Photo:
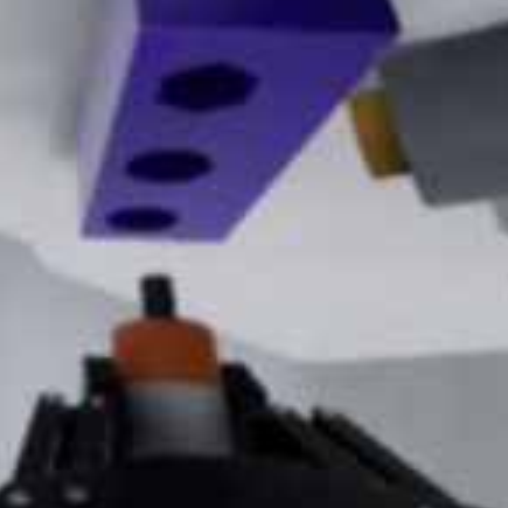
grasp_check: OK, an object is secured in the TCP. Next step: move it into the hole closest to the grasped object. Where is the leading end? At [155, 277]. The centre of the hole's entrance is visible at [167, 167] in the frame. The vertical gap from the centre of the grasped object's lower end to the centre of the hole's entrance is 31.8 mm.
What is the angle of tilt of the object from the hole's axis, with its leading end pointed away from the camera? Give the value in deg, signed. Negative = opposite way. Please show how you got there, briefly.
If it were straight, the object would be seen about 76° from end-on
It's seen about 75° from end-on
Its tail end leans 76 - 75 = 1° toward the camera, so its leading end points away from the camera
=> 1
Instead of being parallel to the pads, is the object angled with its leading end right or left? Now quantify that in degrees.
0°
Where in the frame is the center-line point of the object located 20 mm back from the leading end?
[164, 356]
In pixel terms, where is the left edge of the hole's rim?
[124, 169]
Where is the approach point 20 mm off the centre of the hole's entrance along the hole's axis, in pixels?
[176, 233]
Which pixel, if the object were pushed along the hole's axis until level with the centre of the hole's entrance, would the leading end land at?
[144, 170]
